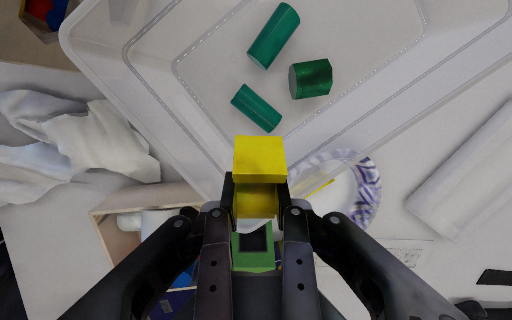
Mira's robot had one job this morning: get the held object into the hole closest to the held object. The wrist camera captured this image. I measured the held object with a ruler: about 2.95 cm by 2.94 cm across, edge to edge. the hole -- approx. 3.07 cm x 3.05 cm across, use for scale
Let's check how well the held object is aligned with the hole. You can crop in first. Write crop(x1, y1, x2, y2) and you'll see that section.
crop(140, 110, 350, 320)
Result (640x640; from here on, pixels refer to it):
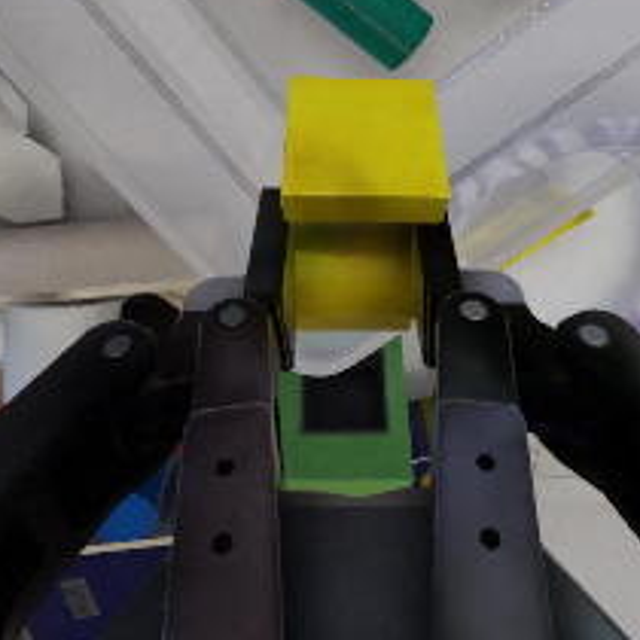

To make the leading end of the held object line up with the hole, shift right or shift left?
right

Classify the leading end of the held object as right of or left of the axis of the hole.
left

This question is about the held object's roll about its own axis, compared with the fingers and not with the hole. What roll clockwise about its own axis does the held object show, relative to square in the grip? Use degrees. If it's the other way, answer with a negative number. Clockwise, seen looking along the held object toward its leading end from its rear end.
0

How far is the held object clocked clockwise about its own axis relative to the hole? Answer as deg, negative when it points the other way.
0

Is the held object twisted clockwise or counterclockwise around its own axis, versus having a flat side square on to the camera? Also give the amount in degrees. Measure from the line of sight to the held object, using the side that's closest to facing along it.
counterclockwise, 6 degrees

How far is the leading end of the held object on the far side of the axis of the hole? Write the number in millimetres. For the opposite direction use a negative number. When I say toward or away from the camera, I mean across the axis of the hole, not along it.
-6.3

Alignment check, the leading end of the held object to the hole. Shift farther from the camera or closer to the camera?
farther

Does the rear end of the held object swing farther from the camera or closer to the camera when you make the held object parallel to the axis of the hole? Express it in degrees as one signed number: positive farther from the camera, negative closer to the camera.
+4

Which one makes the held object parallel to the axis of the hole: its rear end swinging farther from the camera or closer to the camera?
farther
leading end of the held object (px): [350, 278]
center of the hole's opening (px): [344, 388]
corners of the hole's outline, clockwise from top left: [305, 350], [381, 350], [386, 430], [303, 431]
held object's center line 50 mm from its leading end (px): [361, 159]
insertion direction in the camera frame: [-0.06, 0.68, 0.73]
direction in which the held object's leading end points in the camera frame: [-0.05, 0.63, 0.77]
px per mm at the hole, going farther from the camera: 2.6

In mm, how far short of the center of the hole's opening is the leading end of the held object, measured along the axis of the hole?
Unclear from this far: about 68 to 94 mm. A closer look would settle it.
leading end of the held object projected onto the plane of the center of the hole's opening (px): [337, 404]
